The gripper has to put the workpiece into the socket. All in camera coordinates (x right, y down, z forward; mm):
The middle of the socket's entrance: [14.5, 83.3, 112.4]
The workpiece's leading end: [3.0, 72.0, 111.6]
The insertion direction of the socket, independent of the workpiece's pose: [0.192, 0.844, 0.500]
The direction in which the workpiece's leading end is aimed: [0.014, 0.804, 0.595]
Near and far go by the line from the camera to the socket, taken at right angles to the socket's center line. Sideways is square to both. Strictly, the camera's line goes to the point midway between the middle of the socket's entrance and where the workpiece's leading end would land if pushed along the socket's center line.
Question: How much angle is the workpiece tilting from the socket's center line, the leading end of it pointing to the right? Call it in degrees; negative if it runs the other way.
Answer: -8
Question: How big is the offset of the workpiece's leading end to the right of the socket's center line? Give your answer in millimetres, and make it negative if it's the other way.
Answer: -7.7
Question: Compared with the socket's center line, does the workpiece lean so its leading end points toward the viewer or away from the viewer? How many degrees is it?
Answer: away, 8°
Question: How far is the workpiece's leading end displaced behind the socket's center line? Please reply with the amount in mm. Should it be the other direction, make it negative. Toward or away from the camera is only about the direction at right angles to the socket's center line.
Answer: +7.3
